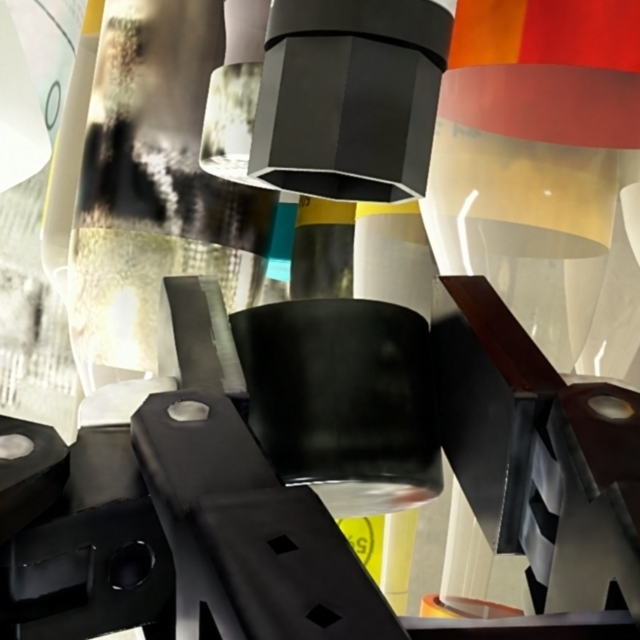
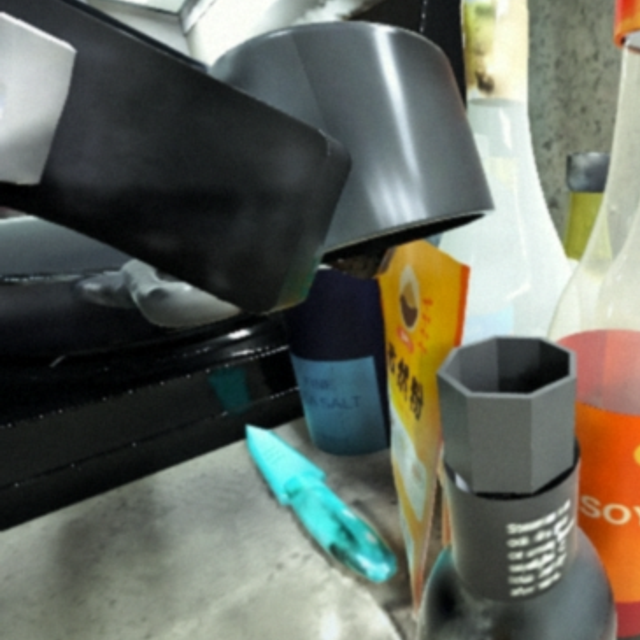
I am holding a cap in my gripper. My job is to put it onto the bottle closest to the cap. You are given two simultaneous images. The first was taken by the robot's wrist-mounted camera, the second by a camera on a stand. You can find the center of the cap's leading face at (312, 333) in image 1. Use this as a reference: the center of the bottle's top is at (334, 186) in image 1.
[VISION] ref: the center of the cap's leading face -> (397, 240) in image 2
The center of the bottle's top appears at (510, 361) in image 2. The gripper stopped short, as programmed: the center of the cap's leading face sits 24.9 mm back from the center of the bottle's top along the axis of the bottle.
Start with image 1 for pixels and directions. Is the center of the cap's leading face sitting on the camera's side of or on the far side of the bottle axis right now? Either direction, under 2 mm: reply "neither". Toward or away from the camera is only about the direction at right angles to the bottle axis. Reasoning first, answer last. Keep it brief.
Image 1: leading end at (312, 333), bottle at (334, 186)
Image 2: leading end at (397, 240), bottle at (510, 361)
Let g be the gap along the axis, d the offset away from image 1's camera, and s the offset to the right in image 1
s ≈ -0.2 mm
In image 1 it looks 21.5 mm out along the axis: 0.99 g + 0.17 d = 21.5
In image 2 it looks -17.7 mm across the axis (right is positive): 0.98 d - 0.19 s = -17.7
Solving: g = 24.8 mm, d = -18.1 mm
=> camera's side
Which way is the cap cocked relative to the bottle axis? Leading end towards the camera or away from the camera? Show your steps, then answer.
If it were straight, the cap would be seen about 87° from end-on
It's seen about 74° from end-on
Its back end leans 87 - 74 = 13° towards the camera, so its leading end points away from the camera
=> away
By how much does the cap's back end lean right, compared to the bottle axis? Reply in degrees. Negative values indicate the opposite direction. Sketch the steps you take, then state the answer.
Leading end at (312, 333)
20 mm back along its center line: (323, 471)
If it were straight, that would be at (292, 471)
The difference has a component of 30.5 px right
At about 7.17 px/mm, that's 30.5 / 7.17 = 4.3 mm
Its back end leans asin(4.3 / 20) = 12° that way, so its leading end points left
=> 12
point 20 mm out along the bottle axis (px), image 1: (316, 309)
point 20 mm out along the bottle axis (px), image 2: (507, 264)
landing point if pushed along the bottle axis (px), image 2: (414, 374)
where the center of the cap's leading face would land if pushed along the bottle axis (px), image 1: (336, 165)
